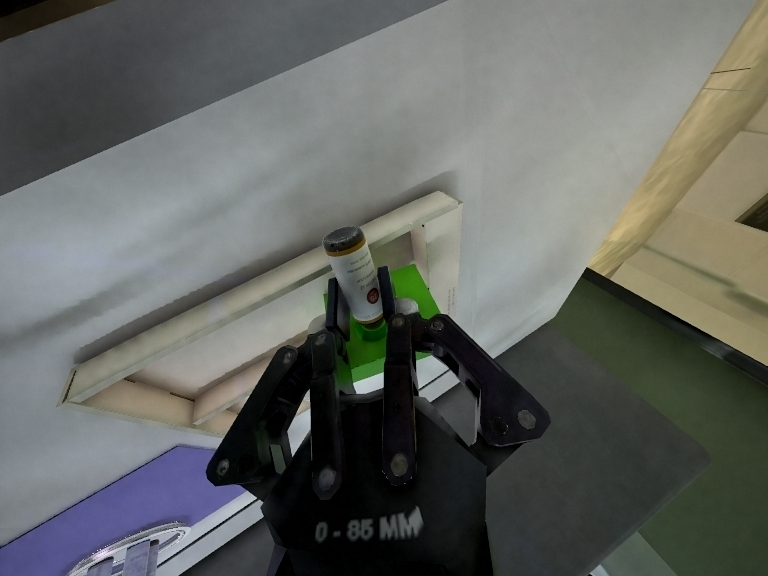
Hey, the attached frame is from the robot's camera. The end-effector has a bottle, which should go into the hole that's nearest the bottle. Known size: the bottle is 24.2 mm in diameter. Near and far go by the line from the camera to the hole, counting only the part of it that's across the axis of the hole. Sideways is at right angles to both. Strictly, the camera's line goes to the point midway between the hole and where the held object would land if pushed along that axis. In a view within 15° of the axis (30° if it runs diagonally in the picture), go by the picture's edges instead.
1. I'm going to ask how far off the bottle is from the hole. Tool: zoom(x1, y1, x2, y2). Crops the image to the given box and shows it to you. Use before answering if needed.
zoom(290, 200, 470, 380)
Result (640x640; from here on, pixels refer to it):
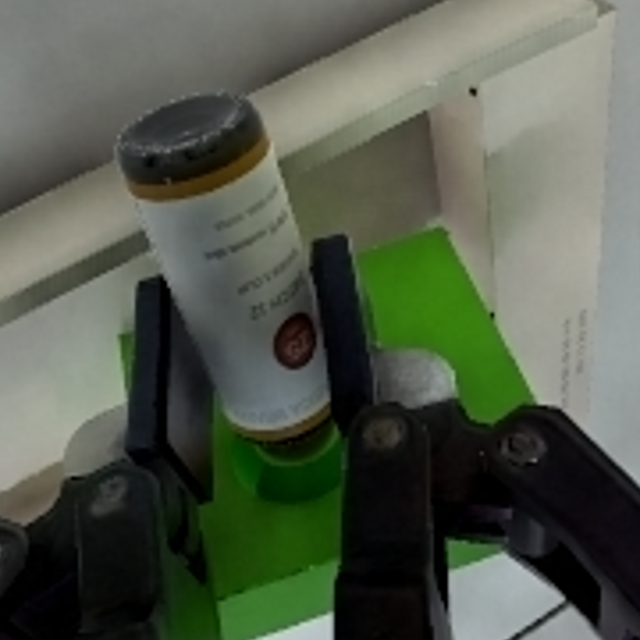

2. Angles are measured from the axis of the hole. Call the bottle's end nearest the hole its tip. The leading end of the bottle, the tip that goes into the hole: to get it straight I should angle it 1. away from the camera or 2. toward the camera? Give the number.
1
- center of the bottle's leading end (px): [297, 432]
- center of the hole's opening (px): [296, 441]
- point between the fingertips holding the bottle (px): [251, 288]
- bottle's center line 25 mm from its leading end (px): [263, 340]
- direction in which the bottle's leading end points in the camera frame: [0.23, 0.78, 0.59]
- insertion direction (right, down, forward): [0.19, 0.62, 0.76]
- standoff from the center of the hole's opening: 7.4 mm
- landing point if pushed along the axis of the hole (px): [305, 450]
